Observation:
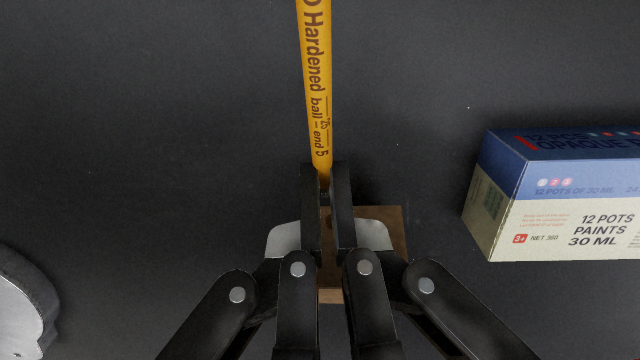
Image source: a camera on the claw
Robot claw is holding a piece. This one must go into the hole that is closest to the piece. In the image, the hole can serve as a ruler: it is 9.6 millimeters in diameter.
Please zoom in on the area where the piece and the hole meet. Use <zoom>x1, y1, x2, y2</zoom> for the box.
<zoom>280, 160, 380, 260</zoom>
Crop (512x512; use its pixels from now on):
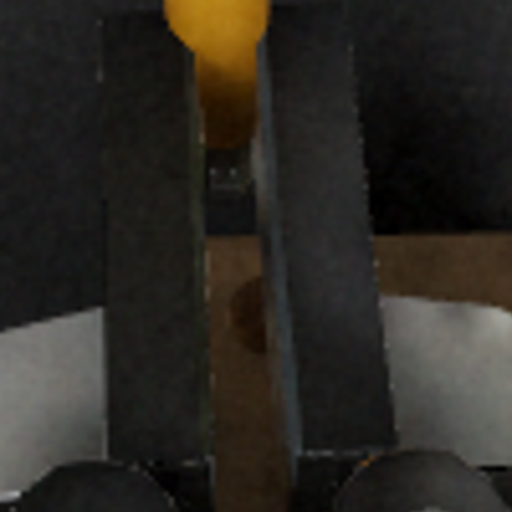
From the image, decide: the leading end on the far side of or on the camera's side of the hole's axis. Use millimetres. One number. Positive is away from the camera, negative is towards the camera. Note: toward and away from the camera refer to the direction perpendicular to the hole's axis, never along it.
-1.6
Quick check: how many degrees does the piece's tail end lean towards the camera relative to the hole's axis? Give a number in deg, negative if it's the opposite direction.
1
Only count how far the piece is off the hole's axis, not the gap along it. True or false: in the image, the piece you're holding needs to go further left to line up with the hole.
False
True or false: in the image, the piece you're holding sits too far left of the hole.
True
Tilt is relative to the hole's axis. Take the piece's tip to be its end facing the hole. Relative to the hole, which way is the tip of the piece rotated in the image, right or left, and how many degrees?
Left, 3 degrees
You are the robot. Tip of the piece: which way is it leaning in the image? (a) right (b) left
b
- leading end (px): (226, 178)
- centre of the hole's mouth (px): (271, 314)
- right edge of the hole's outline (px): (316, 307)
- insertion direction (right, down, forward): [0.10, 0.54, 0.84]
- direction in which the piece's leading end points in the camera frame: [0.04, 0.54, 0.84]
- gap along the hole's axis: 32.5 mm
